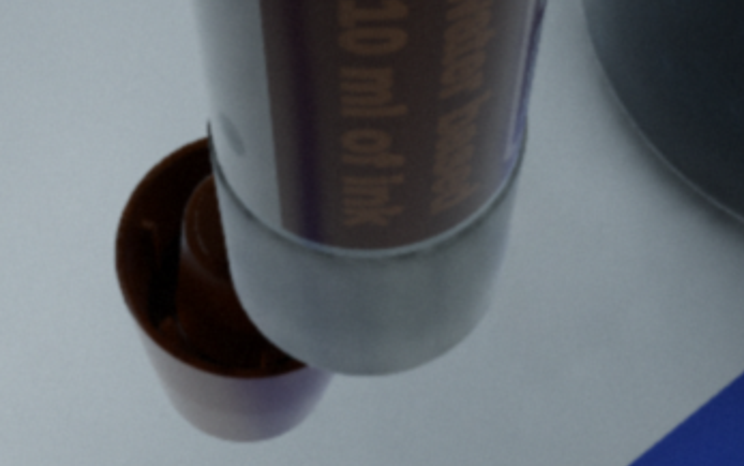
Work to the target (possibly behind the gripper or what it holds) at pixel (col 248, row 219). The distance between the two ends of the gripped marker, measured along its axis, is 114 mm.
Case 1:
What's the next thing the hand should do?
Swing the gripped marker's top 5 deg to the right and 4 deg toward the viewer, pivoting on its bottom. Move the gripped marker 8.0 mm to the left and 2.7 mm away from the viewer. Then guide it straight on.
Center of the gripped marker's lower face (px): (366, 252)
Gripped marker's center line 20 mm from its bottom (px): (367, 78)
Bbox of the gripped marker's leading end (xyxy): [229, 131, 503, 379]
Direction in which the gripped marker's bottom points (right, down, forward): [0.02, 0.31, 0.95]
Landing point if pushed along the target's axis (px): (362, 270)
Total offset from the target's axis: 8.4 mm
